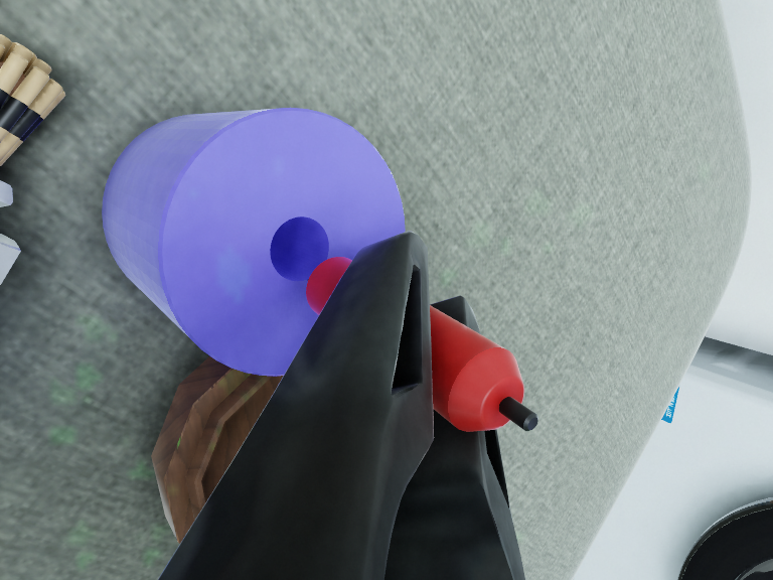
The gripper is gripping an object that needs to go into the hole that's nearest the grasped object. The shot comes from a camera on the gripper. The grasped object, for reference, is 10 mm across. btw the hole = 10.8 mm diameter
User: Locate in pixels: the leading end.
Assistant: (334, 286)
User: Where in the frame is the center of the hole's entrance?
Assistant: (300, 249)
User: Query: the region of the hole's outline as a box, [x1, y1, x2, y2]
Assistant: [270, 216, 328, 281]
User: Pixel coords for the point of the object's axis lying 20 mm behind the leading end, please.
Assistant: (406, 336)
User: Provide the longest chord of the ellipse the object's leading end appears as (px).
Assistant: 64
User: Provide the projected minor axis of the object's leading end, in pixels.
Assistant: 53
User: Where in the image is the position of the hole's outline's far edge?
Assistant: (326, 260)
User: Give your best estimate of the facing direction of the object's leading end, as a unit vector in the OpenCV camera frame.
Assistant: [-0.54, -0.32, 0.78]
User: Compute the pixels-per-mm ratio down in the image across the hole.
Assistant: 6.0
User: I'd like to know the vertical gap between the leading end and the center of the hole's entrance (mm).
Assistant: 8.7
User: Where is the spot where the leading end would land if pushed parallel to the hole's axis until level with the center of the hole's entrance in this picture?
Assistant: (308, 275)
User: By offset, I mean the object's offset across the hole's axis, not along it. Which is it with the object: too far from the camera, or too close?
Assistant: Too far from the camera, 3.3 mm.
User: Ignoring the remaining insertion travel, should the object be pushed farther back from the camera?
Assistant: No.
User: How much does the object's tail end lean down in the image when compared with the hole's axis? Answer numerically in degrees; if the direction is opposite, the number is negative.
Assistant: 6.1
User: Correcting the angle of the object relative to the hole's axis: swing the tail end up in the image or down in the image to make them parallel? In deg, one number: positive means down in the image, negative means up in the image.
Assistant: -6.1
